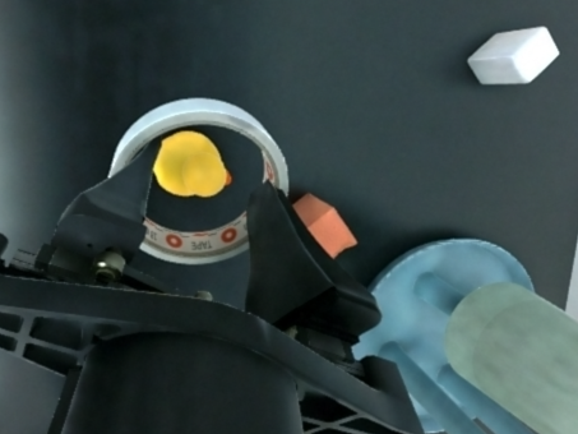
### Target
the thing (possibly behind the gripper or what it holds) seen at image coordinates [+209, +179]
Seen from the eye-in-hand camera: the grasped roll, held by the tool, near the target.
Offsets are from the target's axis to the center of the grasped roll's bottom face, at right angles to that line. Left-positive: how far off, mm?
12 mm
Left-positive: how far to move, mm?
-12 mm
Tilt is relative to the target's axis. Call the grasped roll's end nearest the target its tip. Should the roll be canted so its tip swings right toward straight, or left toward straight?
Left
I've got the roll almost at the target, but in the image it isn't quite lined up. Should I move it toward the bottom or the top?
bottom
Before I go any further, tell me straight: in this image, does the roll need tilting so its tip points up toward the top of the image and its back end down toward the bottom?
No
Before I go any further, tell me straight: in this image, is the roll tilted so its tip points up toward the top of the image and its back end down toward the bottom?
Yes
